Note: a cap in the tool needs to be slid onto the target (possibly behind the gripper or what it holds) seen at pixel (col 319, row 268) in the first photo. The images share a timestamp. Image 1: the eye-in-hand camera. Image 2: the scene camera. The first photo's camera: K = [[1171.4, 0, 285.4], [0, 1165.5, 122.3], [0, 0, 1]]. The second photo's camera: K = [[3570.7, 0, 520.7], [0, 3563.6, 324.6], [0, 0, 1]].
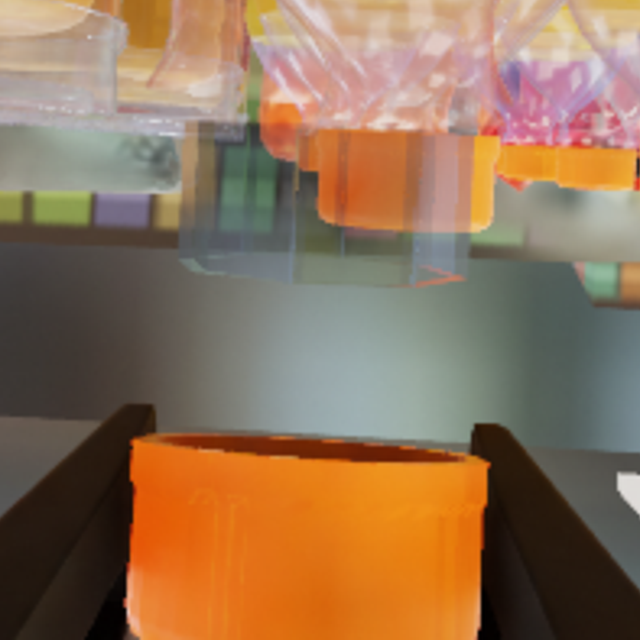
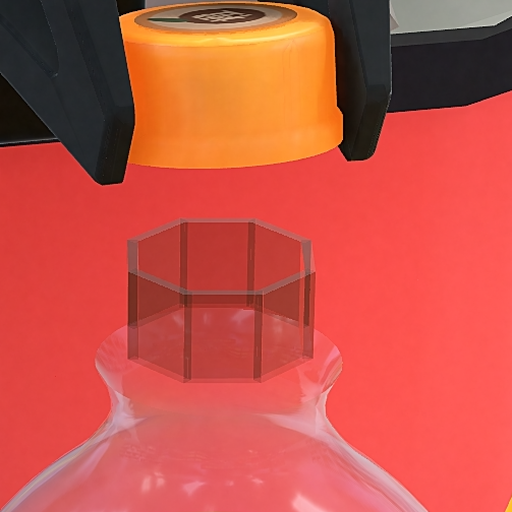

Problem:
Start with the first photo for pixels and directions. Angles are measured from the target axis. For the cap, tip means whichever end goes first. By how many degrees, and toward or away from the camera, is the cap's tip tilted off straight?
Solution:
11 degrees, away from the camera.
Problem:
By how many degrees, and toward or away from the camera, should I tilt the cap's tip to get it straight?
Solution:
11 degrees, toward the camera.
